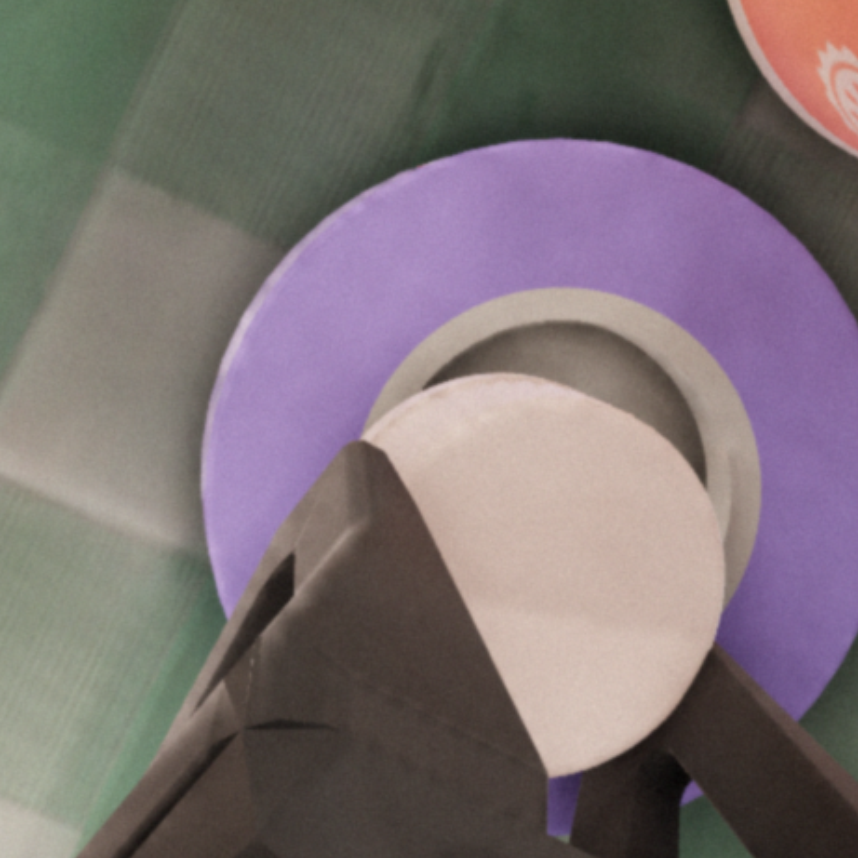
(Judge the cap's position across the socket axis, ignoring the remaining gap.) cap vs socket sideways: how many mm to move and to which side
10 mm, right
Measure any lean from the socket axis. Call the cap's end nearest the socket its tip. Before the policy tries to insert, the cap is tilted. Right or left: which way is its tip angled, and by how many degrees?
Left, 9 degrees
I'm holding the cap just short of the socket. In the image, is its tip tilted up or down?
Up
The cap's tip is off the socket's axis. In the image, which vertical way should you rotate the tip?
Down
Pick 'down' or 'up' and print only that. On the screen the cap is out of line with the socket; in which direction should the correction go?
up
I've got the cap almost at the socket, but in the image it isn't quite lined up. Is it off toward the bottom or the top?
bottom
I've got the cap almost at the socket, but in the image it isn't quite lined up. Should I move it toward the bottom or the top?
top
